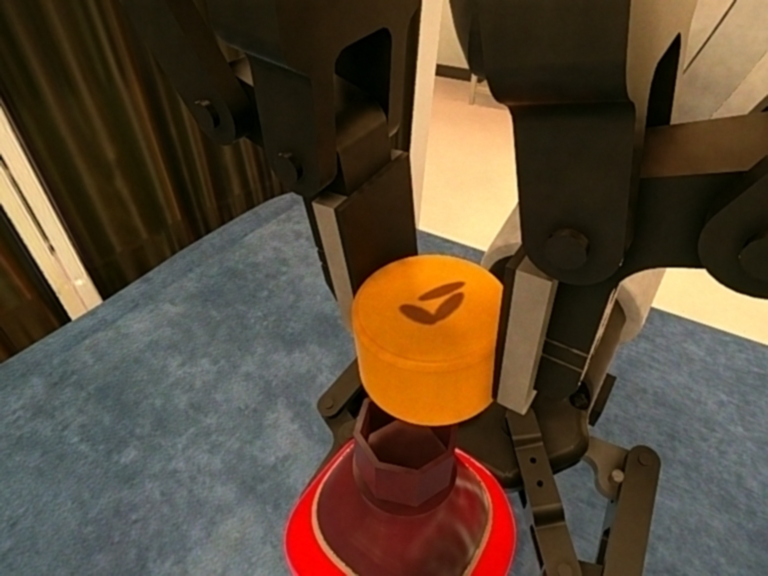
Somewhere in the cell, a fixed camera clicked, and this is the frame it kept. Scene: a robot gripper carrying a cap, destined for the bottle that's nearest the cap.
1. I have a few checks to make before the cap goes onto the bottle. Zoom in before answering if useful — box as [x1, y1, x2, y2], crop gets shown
[260, 286, 550, 576]
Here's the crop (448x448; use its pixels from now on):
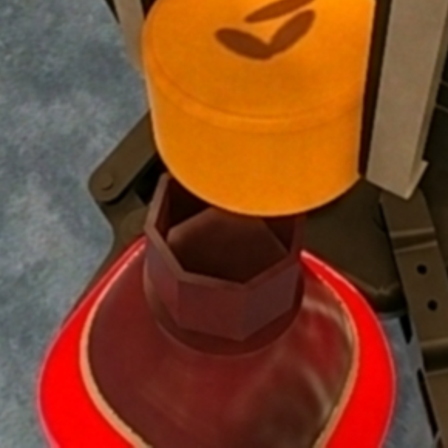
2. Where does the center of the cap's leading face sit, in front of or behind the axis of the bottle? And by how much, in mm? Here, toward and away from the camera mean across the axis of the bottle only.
behind, 4 mm
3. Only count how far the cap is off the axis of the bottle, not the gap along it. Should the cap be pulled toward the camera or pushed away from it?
pulled
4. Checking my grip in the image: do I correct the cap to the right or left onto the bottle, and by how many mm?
Left, 4 mm
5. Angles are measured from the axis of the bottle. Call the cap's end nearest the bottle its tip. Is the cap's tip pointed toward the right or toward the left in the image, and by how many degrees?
Toward the right, 4°
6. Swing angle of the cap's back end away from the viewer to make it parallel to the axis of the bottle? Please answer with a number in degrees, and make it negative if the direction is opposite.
3
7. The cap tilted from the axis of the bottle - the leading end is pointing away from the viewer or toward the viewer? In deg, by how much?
away, 3°
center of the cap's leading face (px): [264, 117]
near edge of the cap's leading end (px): [258, 217]
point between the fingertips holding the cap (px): [293, 53]
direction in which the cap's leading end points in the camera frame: [0.07, 0.73, 0.68]
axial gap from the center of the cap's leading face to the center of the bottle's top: 19 mm
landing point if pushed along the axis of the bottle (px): [256, 198]
